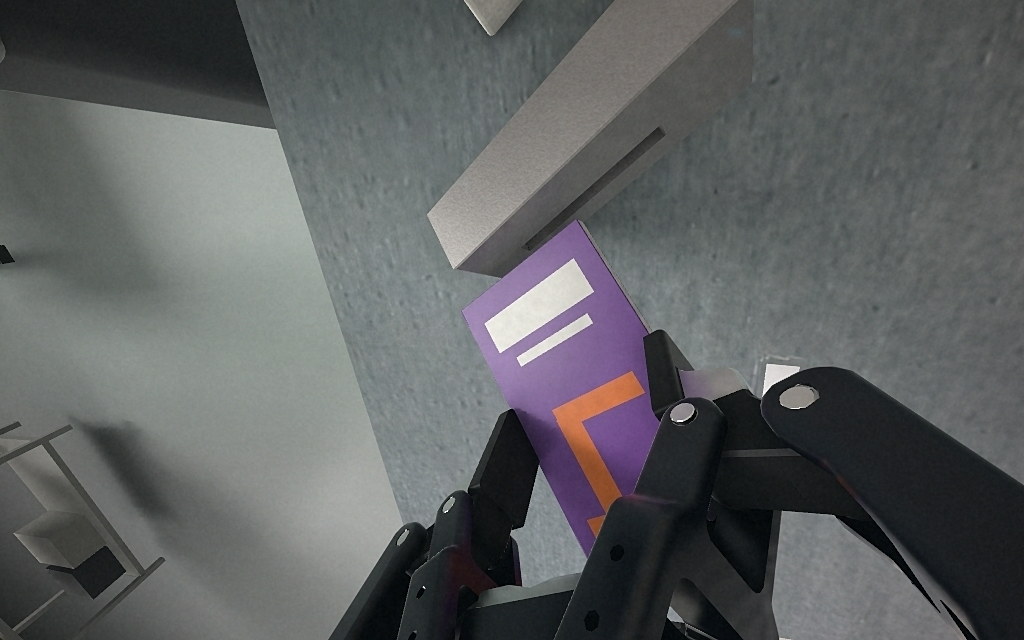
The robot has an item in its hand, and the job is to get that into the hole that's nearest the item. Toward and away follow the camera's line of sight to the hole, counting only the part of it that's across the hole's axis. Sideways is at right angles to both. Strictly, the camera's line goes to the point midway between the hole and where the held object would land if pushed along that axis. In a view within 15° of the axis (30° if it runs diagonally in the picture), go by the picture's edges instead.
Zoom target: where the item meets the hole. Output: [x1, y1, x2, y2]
[270, 120, 790, 640]
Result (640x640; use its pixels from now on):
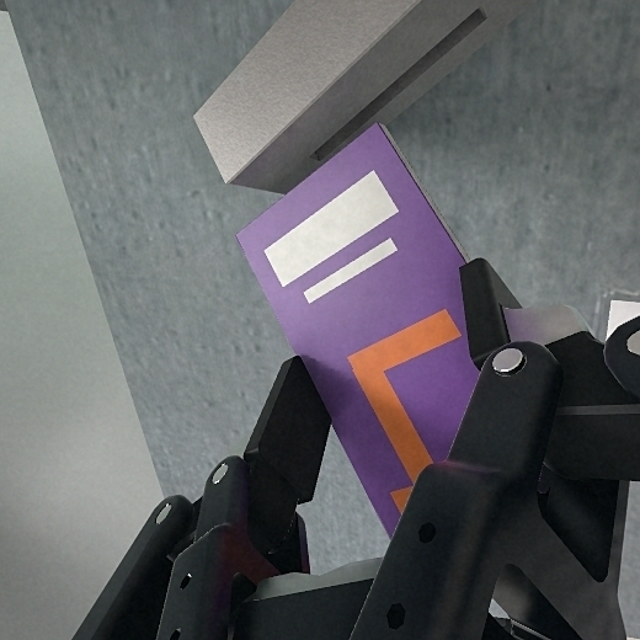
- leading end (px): [303, 184]
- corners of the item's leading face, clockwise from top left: [234, 235], [376, 121], [385, 125], [246, 234]
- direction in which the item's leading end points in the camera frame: [-0.47, -0.86, 0.21]
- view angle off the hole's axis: 61.9 degrees
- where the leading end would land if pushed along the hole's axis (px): [293, 166]

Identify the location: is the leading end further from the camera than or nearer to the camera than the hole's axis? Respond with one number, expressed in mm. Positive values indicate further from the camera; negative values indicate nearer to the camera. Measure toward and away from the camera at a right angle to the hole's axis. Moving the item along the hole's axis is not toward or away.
4.4

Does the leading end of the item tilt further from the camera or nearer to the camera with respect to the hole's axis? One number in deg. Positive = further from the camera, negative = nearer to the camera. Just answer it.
-5.7

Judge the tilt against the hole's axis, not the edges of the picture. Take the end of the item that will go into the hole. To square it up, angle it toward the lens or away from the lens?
Away from the lens
